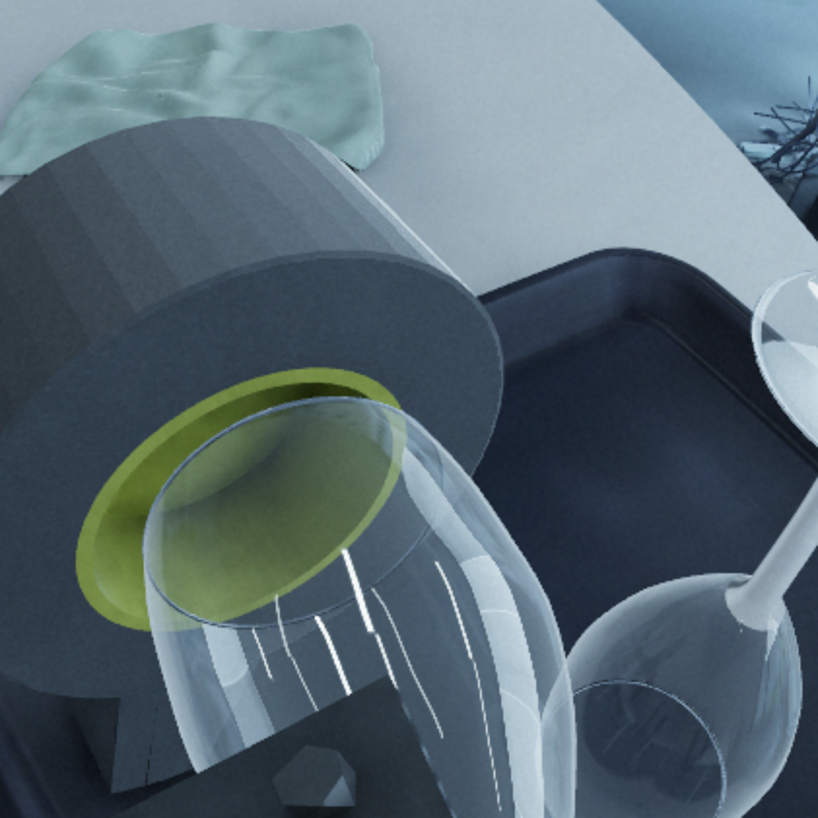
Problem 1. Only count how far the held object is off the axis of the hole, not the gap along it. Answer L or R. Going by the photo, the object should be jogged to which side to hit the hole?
L
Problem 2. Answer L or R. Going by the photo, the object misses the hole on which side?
R
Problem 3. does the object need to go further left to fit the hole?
yes
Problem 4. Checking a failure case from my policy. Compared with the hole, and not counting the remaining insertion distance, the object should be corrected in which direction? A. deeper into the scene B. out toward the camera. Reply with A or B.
A
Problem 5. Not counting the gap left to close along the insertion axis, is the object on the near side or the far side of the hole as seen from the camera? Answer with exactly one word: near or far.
near
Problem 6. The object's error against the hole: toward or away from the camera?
Toward
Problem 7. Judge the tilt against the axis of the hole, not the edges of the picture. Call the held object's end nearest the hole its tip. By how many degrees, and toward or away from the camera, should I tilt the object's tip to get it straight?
9 degrees, toward the camera.
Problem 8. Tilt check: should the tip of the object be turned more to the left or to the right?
left
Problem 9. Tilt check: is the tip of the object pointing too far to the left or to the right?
right
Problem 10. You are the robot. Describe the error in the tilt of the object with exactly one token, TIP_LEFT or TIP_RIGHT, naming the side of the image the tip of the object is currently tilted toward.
TIP_RIGHT
